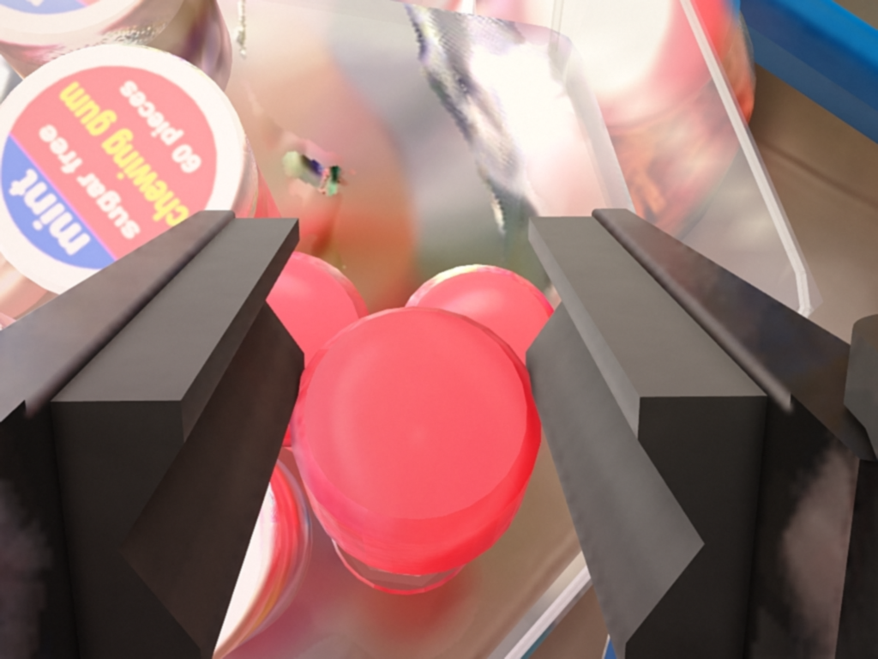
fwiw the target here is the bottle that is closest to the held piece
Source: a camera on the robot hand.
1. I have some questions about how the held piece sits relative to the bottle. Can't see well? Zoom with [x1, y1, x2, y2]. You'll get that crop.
[240, 309, 590, 659]
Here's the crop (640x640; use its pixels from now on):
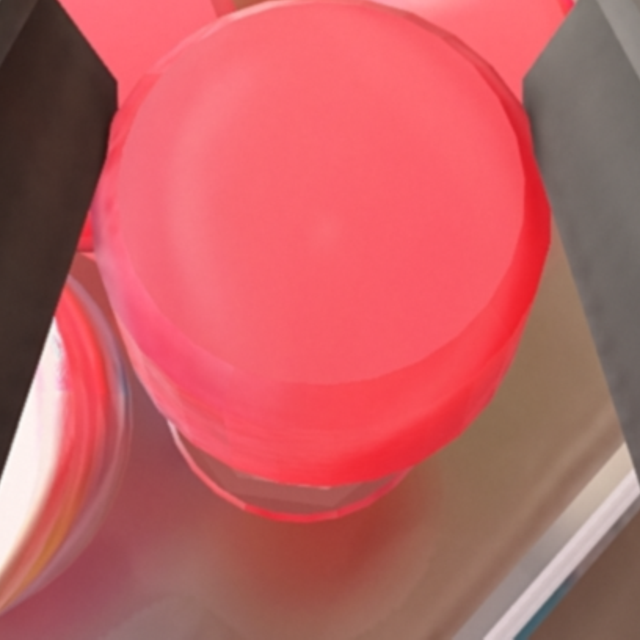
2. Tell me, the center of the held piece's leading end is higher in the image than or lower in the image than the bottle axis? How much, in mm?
Higher, 5.7 mm
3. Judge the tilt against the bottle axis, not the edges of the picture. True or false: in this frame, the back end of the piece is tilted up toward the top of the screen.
True
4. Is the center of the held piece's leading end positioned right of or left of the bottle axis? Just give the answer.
Right
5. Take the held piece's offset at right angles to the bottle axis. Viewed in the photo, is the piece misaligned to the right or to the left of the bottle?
Right
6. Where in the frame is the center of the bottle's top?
[298, 372]
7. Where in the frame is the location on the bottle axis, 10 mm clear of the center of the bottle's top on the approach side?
[296, 370]
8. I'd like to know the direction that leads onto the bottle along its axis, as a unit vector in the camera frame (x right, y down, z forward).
[-0.02, 0.20, 0.98]
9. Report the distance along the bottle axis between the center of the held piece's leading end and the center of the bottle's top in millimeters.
Can't tell exactly from nearly end-on: about 28 to 46 mm. A side view would help.
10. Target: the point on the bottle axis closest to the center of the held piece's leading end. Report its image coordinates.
[289, 364]
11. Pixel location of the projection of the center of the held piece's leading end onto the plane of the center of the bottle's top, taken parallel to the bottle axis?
[323, 306]
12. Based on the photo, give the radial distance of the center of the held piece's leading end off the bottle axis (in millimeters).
6.2 mm
